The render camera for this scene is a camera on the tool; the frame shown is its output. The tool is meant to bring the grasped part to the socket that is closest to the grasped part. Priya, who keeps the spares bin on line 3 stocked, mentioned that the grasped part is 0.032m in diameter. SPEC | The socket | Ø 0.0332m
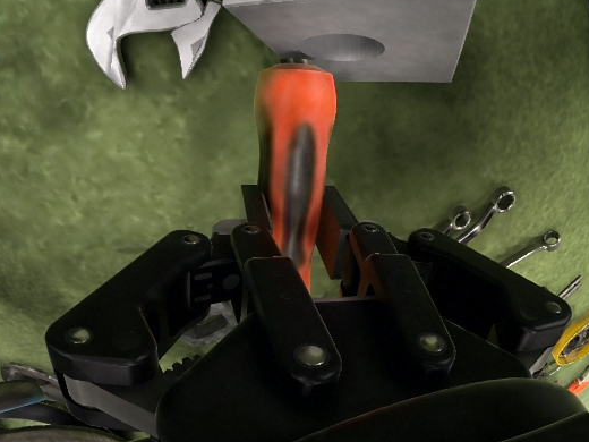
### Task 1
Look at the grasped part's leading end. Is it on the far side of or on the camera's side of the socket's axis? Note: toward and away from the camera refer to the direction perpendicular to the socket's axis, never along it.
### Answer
Far side
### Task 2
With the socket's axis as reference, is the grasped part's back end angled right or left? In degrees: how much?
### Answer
0°
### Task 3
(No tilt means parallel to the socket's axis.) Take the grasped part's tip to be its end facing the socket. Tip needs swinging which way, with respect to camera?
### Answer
Away from the camera.
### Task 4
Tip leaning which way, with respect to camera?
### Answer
Toward the camera.
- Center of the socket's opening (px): [341, 48]
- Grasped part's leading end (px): [296, 60]
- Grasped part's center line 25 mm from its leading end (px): [294, 124]
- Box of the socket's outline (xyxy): [298, 33, 384, 61]
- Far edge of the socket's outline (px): [339, 60]
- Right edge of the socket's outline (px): [384, 50]
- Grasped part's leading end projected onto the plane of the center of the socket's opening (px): [296, 50]
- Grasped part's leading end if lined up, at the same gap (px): [341, 59]
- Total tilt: 8°
